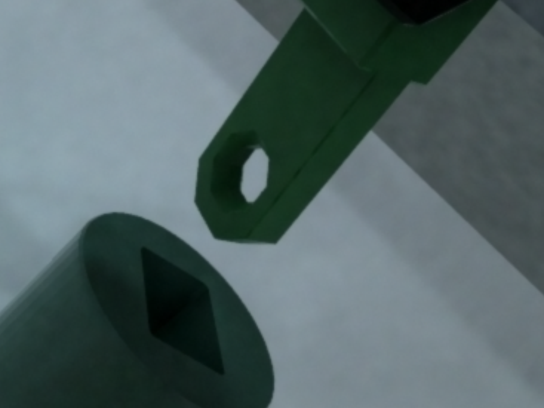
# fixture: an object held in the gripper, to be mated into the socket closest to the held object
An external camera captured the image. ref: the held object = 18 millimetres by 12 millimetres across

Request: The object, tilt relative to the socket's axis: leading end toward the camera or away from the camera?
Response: Away
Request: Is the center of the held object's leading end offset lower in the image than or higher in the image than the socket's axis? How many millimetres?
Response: Higher, 6.1 mm
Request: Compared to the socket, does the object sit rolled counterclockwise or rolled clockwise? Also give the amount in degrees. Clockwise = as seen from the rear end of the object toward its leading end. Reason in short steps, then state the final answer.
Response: Across its leading end, its midline runs from [204, 199] to [232, 248]
Matched to the socket, that would run from [213, 201] to [223, 245]
So it's rolled about 17° counterclockwise
Answer: Counterclockwise, 17°
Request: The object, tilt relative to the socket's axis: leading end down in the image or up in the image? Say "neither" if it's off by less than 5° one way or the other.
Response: Down
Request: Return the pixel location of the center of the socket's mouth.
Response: [180, 307]
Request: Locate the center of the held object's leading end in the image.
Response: [218, 223]
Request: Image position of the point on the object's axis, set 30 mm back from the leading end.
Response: [337, 65]
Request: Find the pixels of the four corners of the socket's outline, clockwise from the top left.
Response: [140, 244], [207, 285], [225, 377], [149, 334]
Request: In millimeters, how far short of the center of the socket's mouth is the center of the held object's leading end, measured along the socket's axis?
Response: 14.7 mm
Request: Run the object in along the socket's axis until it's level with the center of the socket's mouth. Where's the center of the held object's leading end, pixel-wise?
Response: [155, 279]
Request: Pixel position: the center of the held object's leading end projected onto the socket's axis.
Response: [245, 252]
